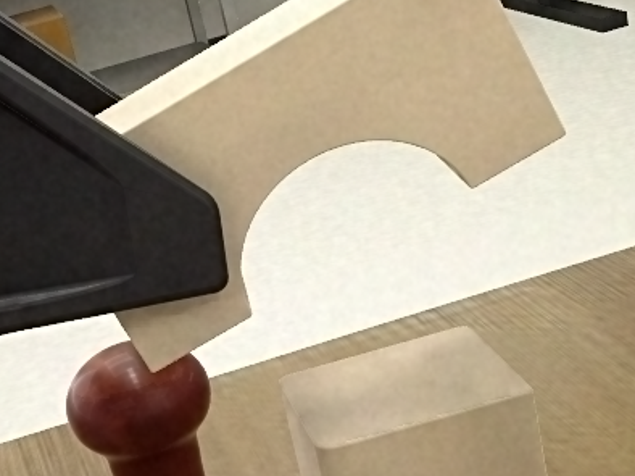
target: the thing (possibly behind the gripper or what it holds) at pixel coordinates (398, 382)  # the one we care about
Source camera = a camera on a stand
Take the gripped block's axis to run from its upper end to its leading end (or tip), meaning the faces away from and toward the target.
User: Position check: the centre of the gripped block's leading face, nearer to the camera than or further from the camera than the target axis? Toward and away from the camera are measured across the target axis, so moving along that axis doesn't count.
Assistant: further
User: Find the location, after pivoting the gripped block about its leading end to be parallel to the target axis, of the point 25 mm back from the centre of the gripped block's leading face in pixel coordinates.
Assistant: [305, 53]
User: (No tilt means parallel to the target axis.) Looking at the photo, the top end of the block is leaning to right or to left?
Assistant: left
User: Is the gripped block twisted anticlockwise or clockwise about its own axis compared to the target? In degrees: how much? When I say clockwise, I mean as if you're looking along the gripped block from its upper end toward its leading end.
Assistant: clockwise, 5°
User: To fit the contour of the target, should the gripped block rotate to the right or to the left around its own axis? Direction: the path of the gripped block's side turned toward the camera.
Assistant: right
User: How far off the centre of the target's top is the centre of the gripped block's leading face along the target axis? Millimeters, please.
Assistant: 22.8 mm
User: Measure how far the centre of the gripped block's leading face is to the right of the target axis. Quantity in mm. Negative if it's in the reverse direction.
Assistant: -3.2
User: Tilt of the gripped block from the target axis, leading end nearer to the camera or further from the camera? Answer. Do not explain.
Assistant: nearer
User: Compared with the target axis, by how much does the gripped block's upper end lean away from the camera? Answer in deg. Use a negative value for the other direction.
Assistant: 2
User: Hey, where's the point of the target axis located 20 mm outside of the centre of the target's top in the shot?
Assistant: [371, 251]
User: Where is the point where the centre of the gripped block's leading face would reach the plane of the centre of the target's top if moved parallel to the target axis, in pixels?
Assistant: [374, 379]
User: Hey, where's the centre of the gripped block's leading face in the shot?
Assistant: [343, 230]
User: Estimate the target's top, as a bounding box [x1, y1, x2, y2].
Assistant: [276, 321, 533, 451]
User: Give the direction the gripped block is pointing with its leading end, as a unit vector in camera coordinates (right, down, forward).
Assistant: [0.50, 0.81, 0.32]
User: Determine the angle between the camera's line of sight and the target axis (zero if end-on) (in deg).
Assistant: 66°
